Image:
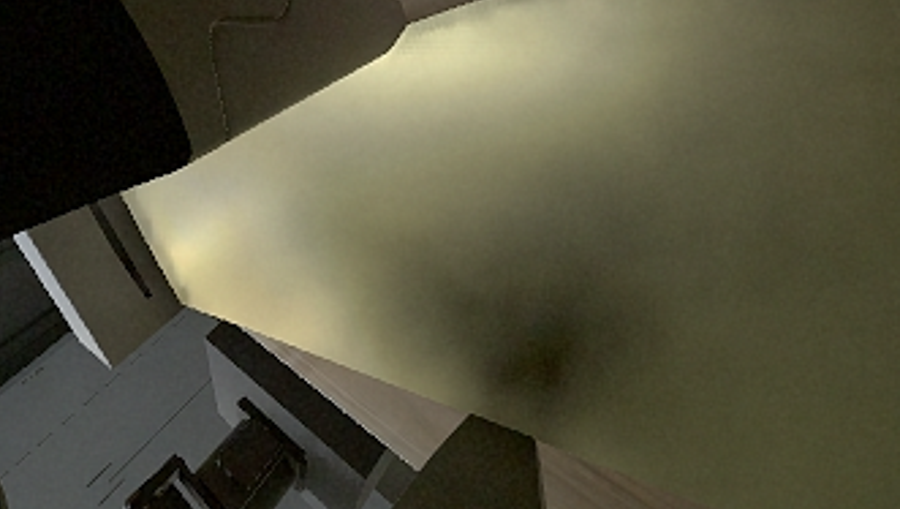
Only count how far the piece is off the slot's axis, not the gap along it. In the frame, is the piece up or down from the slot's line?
It's down from the line in the frame.

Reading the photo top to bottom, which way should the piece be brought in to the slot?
Toward the top

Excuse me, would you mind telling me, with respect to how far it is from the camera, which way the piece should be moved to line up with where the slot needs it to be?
Nearer the camera

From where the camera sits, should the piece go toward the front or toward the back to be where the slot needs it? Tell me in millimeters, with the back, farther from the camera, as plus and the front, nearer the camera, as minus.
-15 mm

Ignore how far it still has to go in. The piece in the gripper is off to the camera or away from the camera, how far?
Away from the camera, 15 mm.
